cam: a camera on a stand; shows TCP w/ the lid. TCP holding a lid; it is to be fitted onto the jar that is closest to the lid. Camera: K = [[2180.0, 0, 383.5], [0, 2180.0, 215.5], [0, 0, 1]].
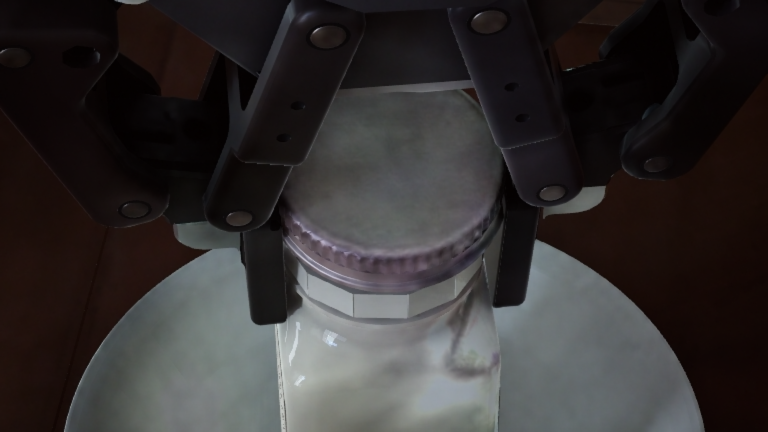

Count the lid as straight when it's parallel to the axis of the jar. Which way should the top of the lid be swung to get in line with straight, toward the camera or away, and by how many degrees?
Away from the camera, 10°
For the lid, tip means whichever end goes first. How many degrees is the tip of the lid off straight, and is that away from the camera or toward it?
10°, away from the camera
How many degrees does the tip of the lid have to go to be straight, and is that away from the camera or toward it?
10°, toward the camera
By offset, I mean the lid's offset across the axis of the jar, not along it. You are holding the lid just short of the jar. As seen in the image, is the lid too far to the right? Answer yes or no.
Yes
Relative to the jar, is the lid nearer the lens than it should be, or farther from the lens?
Nearer
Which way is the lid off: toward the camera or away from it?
Toward the camera, 2.1 mm.
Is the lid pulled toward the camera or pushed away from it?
pulled
